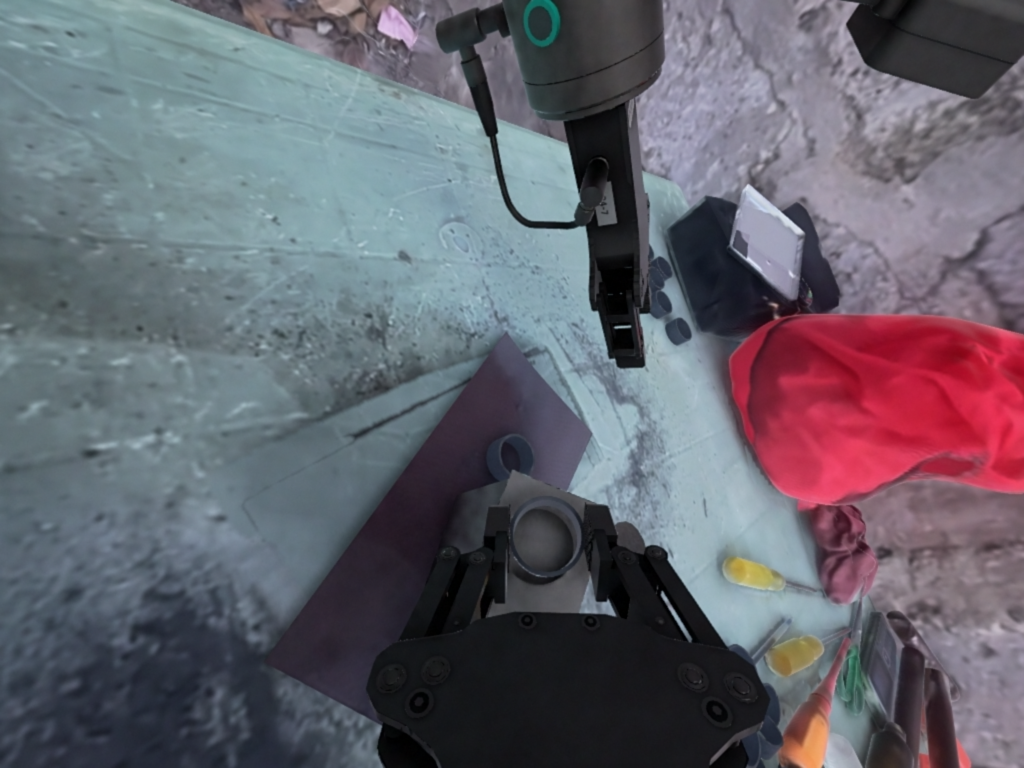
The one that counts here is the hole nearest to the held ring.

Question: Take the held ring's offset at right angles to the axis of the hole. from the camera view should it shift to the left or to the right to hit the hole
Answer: to the left
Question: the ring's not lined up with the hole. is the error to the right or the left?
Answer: to the right
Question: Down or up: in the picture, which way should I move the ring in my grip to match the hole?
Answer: down
